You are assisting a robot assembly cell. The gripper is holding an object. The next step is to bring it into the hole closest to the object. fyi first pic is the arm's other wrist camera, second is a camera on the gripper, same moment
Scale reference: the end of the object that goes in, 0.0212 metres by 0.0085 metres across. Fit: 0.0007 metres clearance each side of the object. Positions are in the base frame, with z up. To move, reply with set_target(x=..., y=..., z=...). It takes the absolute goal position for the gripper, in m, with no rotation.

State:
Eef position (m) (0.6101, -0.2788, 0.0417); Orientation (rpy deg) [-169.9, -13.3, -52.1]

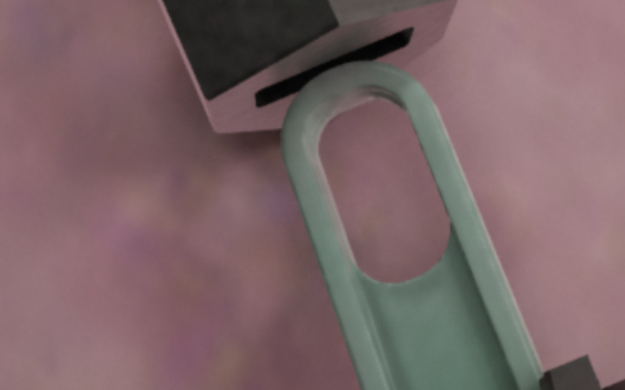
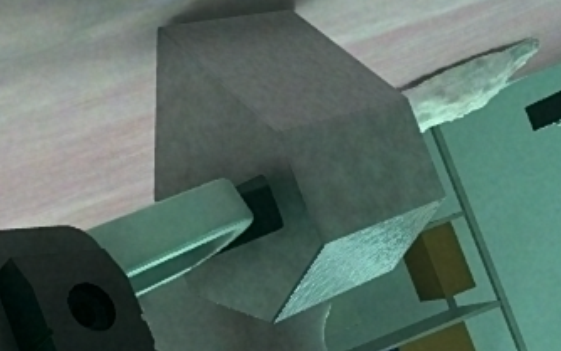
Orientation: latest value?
[-169.9, -13.3, -52.1]
